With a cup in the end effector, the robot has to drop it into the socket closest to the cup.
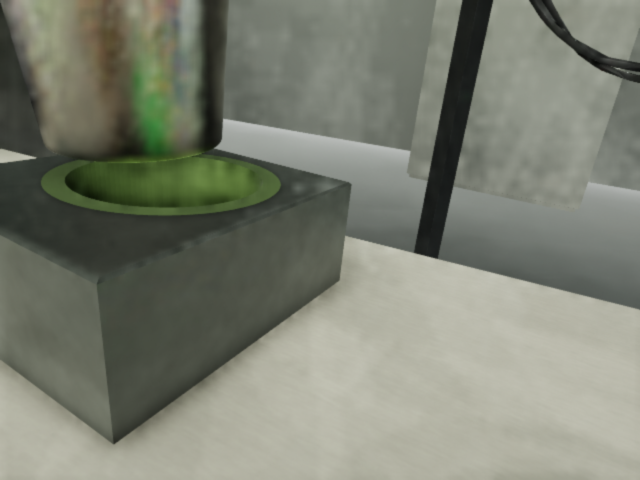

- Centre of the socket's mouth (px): (169, 176)
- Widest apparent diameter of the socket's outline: 198 px
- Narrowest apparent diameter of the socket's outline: 52 px
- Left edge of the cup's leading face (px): (45, 143)
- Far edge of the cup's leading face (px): (139, 125)
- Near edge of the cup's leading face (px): (137, 164)
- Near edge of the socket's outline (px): (174, 207)
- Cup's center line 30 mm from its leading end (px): (124, 19)
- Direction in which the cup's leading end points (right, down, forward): [-0.05, 0.90, 0.42]

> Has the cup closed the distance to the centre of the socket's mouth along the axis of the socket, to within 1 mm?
No
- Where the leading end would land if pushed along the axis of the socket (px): (140, 168)
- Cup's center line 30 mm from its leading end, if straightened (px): (131, 19)

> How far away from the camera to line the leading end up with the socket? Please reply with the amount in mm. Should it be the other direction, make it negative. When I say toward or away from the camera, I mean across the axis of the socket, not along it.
-8.7

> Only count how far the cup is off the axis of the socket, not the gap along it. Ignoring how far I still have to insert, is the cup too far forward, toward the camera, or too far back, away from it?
It's too far back.

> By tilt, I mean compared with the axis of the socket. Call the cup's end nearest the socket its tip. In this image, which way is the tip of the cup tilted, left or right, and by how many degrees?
Right, 3 degrees

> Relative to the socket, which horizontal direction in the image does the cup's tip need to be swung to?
Left

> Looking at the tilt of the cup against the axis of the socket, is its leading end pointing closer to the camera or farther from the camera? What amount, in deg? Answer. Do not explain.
Farther, 2°

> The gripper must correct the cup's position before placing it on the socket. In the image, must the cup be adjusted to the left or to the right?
To the right

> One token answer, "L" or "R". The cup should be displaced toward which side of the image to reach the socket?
R
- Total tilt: 3°
